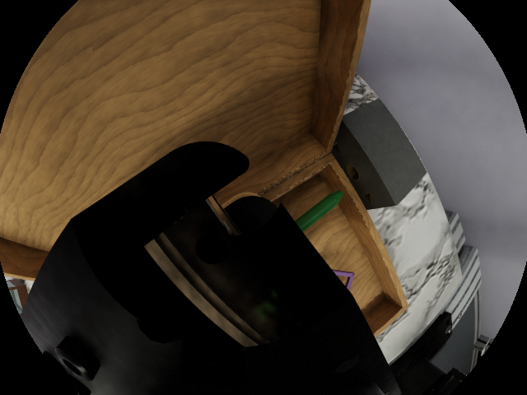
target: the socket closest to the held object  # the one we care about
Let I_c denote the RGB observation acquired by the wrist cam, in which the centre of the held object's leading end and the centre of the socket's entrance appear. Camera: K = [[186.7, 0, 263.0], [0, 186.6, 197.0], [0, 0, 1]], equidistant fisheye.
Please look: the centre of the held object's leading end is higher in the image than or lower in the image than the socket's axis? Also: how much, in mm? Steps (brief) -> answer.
Leading end at [341, 192], socket at [352, 172]
Gap along the axis ≈ 15.5 mm
Pushed straight in, it lands at [357, 180]
Its miss has a component of 9.1 px down in the image
Scale that way ≈ 1.45 px/mm
Offset = 9.1 / 1.45 = 6.3 mm
Answer: 6.3 mm lower
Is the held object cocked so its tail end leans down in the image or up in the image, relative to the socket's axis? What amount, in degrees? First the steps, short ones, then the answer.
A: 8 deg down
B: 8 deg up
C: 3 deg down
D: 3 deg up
Leading end at [341, 192]
30 mm back along its center line: [306, 219]
If it were straight, that would be at [305, 217]
The difference has a component of 2.7 px down in the image
At about 1.6 px/mm, that's 2.7 / 1.6 = 1.7 mm
Its tail end leans asin(1.7 / 30) = 3° that way, so its leading end points up in the image
Answer: C
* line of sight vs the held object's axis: 65 deg
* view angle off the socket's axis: 58 deg
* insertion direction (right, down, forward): [0.85, -0.53, 0.09]
